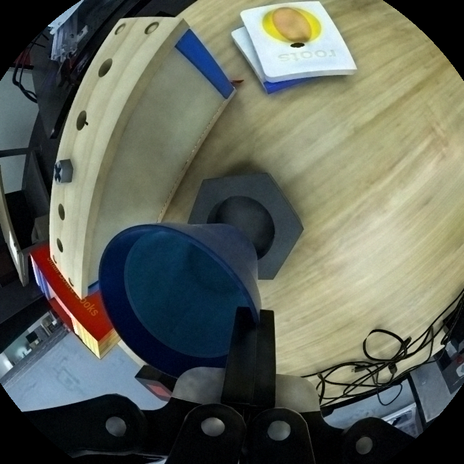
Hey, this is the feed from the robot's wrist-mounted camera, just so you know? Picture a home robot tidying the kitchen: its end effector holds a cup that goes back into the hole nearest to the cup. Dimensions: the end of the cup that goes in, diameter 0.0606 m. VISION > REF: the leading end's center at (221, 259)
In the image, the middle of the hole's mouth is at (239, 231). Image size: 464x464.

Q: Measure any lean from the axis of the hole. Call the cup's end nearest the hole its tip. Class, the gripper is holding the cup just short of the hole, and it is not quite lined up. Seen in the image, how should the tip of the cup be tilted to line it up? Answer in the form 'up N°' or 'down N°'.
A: up 7°
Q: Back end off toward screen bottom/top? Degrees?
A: Toward screen top, 7°
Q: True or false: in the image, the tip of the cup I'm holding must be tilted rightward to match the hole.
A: True
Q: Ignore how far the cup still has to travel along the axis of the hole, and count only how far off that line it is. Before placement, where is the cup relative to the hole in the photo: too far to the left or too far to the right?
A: It's too far to the left.
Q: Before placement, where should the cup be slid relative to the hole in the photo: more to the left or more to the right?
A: It should be slid more to the right.
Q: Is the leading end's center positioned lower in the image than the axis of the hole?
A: Yes
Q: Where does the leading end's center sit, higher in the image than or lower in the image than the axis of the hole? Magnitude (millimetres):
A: Lower, 13.7 mm
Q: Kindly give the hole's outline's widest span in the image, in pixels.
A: 70 px
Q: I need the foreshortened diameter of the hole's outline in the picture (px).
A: 66 px
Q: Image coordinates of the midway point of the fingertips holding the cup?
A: (253, 324)
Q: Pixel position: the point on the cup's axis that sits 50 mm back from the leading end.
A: (194, 287)
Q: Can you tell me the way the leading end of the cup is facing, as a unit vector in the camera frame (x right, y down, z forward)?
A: [0.23, -0.17, 0.96]
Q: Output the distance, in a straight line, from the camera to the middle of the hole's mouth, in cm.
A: 16.7 cm
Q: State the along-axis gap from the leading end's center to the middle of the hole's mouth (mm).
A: 31.3 mm
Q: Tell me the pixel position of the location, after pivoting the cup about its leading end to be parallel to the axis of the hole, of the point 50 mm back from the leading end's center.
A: (192, 296)
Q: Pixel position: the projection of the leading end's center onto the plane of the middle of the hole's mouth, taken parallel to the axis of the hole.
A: (232, 245)
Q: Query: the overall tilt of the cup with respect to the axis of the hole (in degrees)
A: 7°
